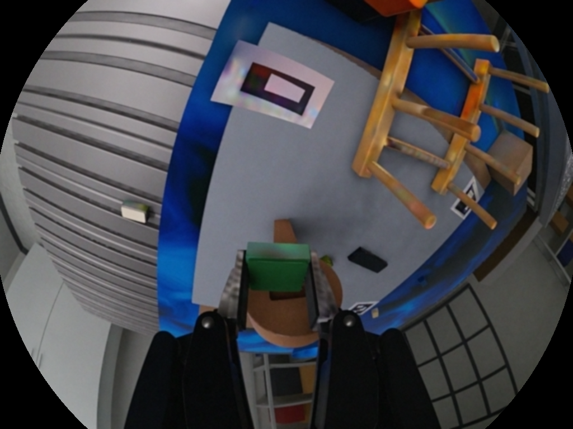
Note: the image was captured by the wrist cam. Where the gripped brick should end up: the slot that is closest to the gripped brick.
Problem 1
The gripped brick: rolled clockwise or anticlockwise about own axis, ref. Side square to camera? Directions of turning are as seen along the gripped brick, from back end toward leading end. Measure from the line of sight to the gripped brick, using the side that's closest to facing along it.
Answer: anticlockwise

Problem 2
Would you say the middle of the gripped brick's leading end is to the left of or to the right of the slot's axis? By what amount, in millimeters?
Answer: 11.9 mm left

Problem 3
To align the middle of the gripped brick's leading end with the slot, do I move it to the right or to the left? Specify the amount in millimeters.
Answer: 11.9 mm right

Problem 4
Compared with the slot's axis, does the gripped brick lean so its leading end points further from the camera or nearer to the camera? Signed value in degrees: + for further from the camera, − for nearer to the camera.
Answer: 0

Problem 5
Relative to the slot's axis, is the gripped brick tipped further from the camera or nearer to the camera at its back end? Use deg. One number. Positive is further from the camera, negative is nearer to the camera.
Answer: 0

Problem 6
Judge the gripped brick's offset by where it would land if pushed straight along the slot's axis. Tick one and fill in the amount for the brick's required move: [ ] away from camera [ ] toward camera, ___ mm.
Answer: Away from camera, 10.0 mm

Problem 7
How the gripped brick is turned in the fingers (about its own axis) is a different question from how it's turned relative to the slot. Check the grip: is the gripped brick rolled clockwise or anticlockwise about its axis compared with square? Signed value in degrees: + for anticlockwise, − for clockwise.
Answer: -1

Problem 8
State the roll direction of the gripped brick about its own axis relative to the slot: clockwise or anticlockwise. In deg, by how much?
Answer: 6 degrees clockwise

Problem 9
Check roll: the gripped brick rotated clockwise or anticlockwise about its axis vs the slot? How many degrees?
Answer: 6 degrees clockwise
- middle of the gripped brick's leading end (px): (275, 284)
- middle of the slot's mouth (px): (293, 289)
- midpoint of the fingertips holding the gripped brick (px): (276, 263)
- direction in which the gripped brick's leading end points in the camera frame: [-0.09, 0.77, 0.64]
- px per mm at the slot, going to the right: 1.4
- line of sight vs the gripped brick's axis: 30 degrees
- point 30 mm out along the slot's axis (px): (295, 265)
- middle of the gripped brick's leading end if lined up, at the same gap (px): (294, 271)
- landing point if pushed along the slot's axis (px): (276, 300)
